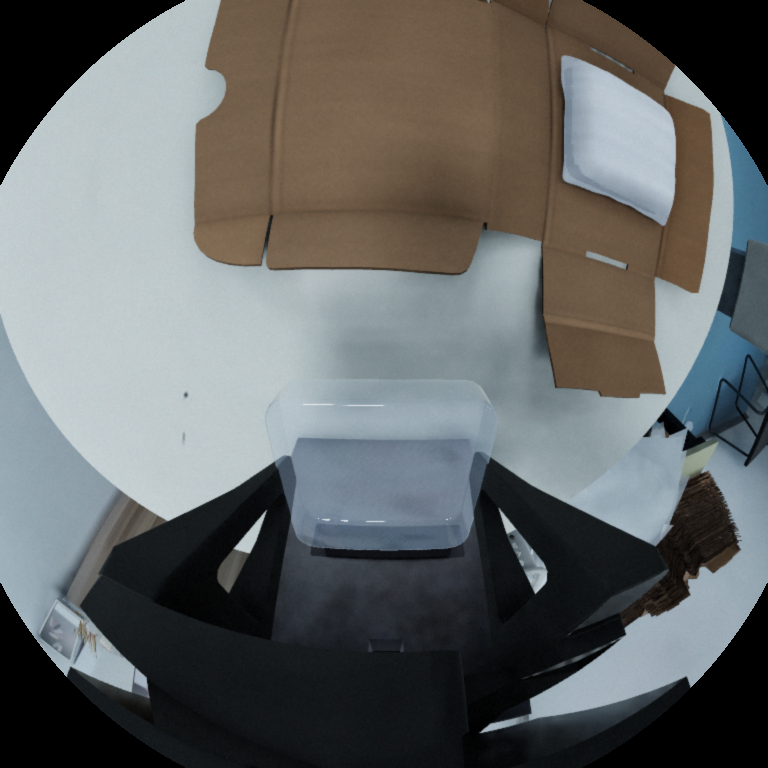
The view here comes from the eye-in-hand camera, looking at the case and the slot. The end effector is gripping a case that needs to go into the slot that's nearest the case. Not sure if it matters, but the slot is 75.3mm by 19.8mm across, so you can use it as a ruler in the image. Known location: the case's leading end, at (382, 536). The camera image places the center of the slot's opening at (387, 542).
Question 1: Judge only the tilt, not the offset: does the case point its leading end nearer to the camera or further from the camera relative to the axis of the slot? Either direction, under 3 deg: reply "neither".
Nearer
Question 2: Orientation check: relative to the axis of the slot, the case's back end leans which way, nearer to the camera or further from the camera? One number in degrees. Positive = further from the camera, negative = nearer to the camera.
6
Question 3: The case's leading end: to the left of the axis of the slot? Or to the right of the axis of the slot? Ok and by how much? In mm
2.6 mm left
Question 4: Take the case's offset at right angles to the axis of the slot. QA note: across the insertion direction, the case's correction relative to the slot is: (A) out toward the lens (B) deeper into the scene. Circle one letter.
B
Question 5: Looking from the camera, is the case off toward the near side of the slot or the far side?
Near side
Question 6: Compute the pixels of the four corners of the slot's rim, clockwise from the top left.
(316, 523), (459, 524), (465, 556), (309, 555)
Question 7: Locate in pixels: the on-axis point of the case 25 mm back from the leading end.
(381, 498)
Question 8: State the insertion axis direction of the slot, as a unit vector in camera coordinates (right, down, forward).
[0.01, 0.86, 0.50]
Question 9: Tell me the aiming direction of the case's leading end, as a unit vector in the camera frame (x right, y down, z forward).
[0.00, 0.91, 0.41]
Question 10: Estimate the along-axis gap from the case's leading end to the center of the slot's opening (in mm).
16.2
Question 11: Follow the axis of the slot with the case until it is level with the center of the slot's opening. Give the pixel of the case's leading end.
(382, 552)
